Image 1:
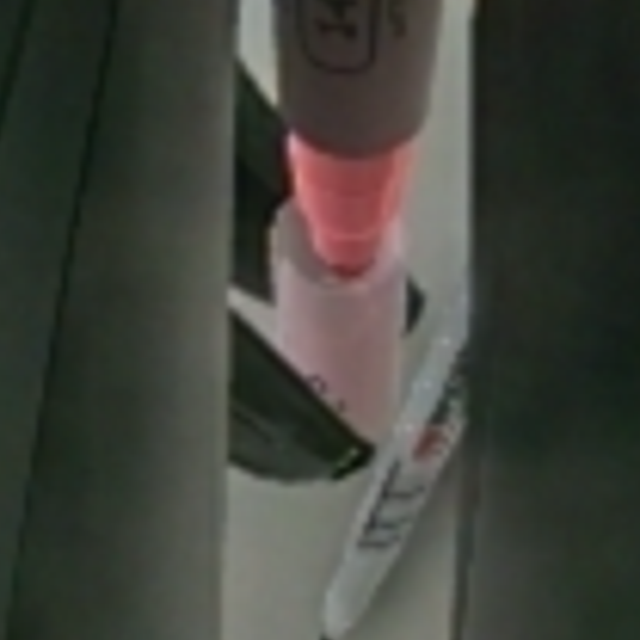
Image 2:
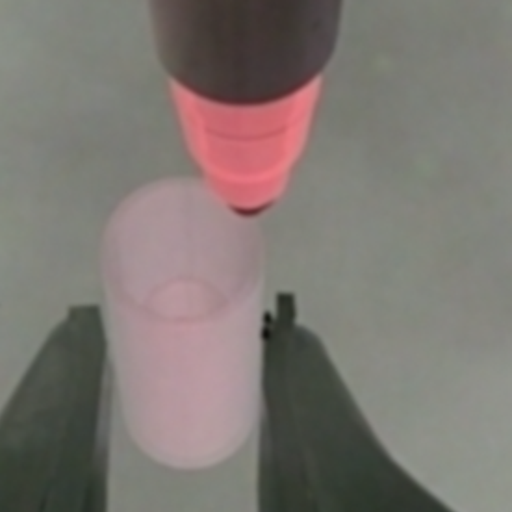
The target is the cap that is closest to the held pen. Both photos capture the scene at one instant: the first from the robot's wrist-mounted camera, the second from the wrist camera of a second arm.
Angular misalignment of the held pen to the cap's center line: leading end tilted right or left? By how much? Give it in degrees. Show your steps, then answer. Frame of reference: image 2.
Leading end at (250, 205)
20 mm back along its center line: (249, 76)
If it were straight, that would be at (257, 76)
The difference has a component of 8.1 px left
At about 15.88 px/mm, that's 8.1 / 15.88 = 0.5 mm
Its rear end leans asin(0.5 / 20) = 1° that way, so its leading end points right
=> 1° right
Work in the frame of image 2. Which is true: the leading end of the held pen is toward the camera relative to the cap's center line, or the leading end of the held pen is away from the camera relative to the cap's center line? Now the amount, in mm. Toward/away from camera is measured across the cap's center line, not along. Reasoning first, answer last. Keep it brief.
Image 2: leading end at (250, 205), cap at (182, 250)
Image 1: leading end at (345, 274), cap at (341, 236)
Let g be the gap along the axis, d the offset away from image 2's camera, and s the offset to the right in image 2
s ≈ 5.2 mm
In image 2 it looks 3.1 mm out along the axis: 0.38 g + 0.92 d - 0.06 s = 3.1
In image 1 it looks -3.4 mm out along the axis: 0.48 g - 0.3 d - 0.82 s = -3.4
Solving: g = 3.3 mm, d = 2.4 mm
=> 2.4 mm away
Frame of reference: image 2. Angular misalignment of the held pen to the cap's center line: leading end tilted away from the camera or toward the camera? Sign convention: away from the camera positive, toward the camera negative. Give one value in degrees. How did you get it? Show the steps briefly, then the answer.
If it were straight, the held pen would be seen about 24° from end-on
It's seen about 24° from end-on
Its rear end leans 24 - 24 = 0°
=> 0
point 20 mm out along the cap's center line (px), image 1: (342, 116)
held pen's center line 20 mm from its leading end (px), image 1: (350, 149)
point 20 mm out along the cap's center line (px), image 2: (176, 132)
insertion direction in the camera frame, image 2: [0.03, 0.47, 0.88]
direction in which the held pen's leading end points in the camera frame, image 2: [0.05, 0.47, 0.88]
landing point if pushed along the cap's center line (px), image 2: (249, 222)
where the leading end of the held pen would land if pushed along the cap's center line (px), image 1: (345, 290)
